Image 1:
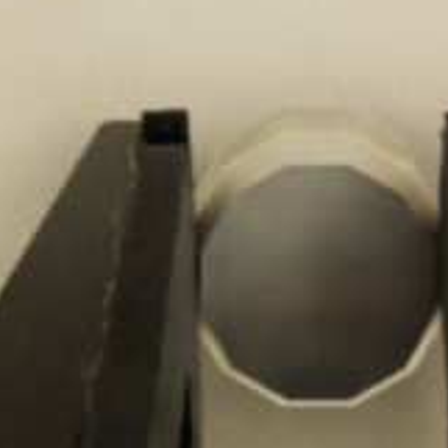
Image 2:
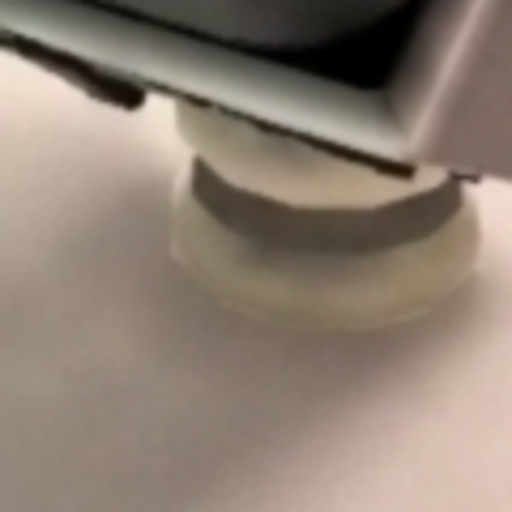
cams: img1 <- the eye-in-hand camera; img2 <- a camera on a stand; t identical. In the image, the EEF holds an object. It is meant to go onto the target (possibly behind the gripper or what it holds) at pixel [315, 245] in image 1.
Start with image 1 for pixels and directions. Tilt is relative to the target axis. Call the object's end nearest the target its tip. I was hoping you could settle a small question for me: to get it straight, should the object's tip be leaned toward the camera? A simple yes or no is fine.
No
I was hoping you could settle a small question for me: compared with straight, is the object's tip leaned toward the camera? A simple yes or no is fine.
Yes
